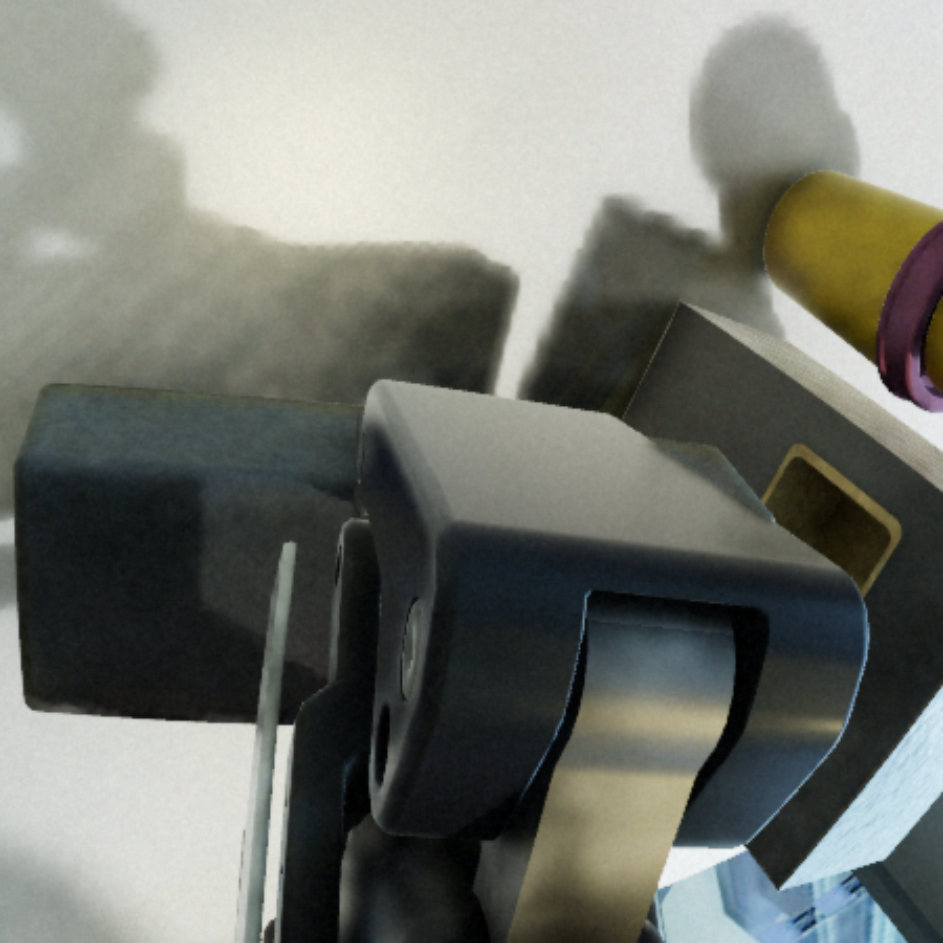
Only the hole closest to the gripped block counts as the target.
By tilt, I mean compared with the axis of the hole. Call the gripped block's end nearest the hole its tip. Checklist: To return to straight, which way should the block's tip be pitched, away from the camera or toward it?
The tip should be pitched 17° away from the camera.

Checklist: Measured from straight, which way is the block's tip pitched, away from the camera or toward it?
The tip is pitched 17° toward the camera.

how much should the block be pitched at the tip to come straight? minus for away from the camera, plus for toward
-17°

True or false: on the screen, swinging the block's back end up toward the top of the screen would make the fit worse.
False

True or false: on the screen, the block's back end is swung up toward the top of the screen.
False

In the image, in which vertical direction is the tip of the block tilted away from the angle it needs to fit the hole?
Up
